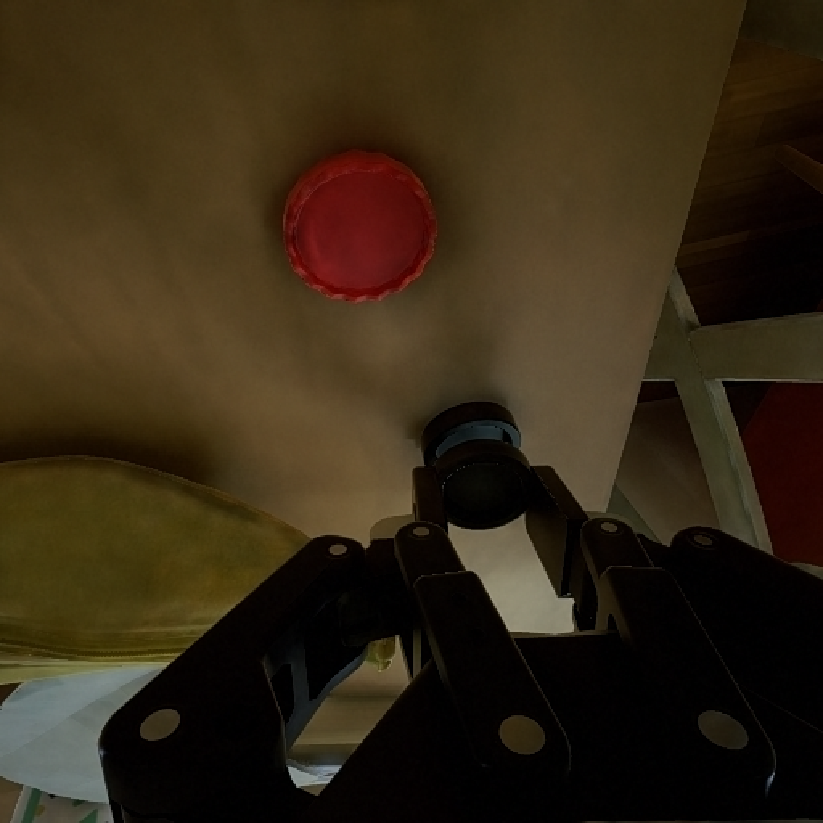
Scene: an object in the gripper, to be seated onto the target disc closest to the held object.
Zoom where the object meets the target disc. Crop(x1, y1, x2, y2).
crop(380, 330, 580, 530)
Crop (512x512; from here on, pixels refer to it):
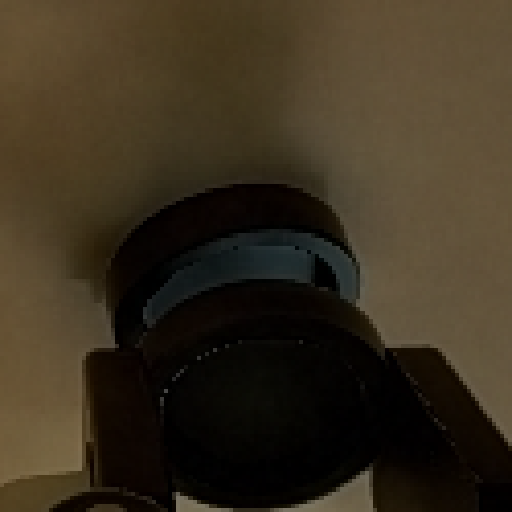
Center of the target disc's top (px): (238, 312)
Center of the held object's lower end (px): (256, 377)
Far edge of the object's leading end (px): (282, 466)
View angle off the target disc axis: 54 deg
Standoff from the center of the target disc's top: 8 mm
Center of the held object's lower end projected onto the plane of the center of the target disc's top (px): (240, 327)

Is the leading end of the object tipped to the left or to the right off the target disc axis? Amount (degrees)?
Right, 6 deg

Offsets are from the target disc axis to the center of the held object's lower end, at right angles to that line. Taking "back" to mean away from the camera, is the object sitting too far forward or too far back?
too far back

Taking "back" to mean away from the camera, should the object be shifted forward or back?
forward

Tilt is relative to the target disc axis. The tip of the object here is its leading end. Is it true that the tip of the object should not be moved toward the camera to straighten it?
No

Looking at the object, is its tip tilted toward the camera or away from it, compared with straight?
away
